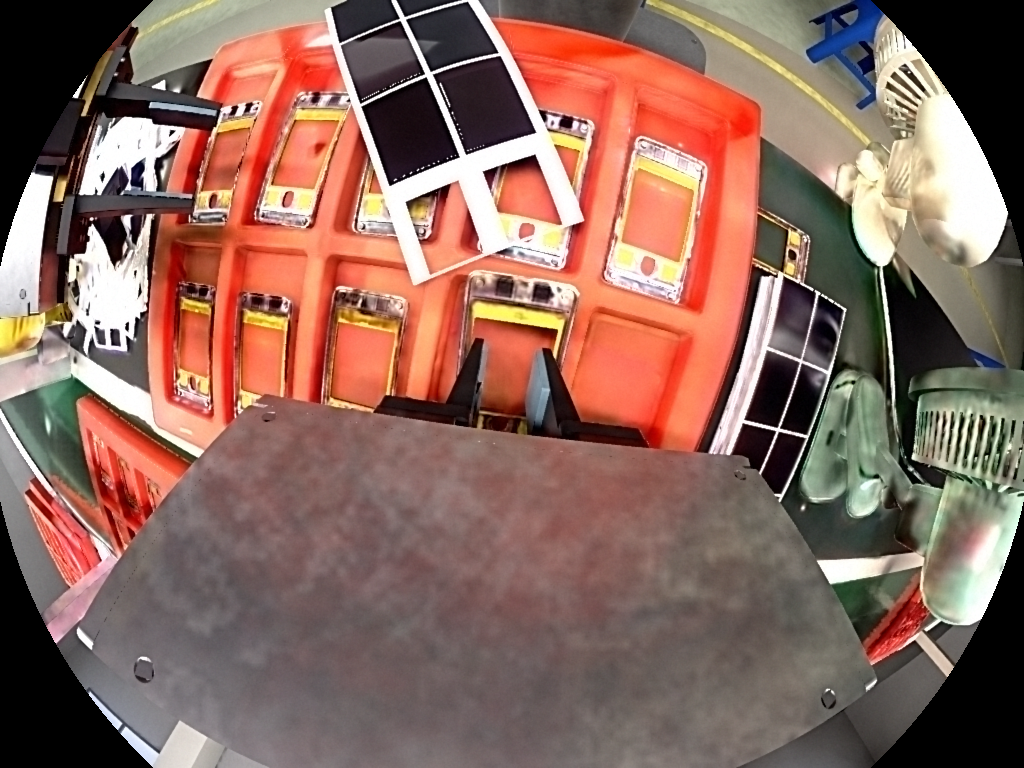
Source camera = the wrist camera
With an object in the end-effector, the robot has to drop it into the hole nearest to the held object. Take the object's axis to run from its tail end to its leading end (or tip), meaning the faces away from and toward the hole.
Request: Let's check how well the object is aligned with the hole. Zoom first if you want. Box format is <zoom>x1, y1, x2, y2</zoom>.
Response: <zoom>280, 130, 750, 600</zoom>
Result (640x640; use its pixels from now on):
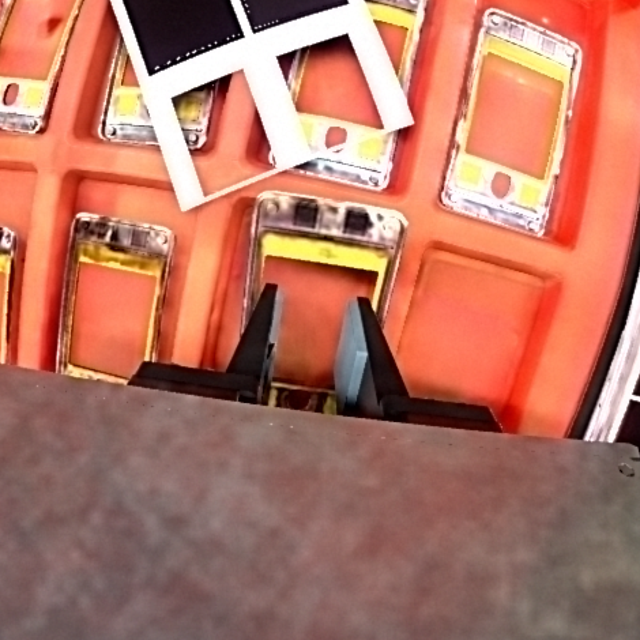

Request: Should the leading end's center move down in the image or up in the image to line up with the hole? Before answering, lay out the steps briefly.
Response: Leading end at (310, 329), hole at (280, 367)
Gap along the axis ≈ 18.5 mm
Pushed straight in, it lands at (311, 319)
Its miss has a component of 47.8 px up in the image
Scale that way ≈ 2.46 px/mm
Offset = 47.8 / 2.46 = 19.4 mm
Final answer: Down

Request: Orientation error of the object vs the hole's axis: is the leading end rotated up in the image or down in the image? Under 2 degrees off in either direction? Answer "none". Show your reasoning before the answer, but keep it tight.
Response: Leading end at (310, 329)
10 mm back along its center line: (310, 343)
If it were straight, that would be at (310, 335)
The difference has a component of 8.4 px down in the image
At about 2.9 px/mm, that's 8.4 / 2.9 = 2.9 mm
Its tail end leans asin(2.9 / 10) = 17° that way, so its leading end points up in the image
Final answer: Up

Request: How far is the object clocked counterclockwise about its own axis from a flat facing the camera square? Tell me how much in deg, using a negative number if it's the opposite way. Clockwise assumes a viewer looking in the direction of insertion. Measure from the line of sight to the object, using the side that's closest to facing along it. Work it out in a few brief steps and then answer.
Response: Across its leading end, its midline runs from (242, 320) to (377, 339)
Square to the camera, that would run from (242, 328) to (379, 331)
So it's rolled about 8° clockwise
Final answer: -8

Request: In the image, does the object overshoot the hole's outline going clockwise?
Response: No.

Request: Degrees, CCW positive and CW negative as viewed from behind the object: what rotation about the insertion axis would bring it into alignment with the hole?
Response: -3°
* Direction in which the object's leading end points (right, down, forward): [0.00, -0.51, 0.86]
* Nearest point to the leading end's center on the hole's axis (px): (276, 381)
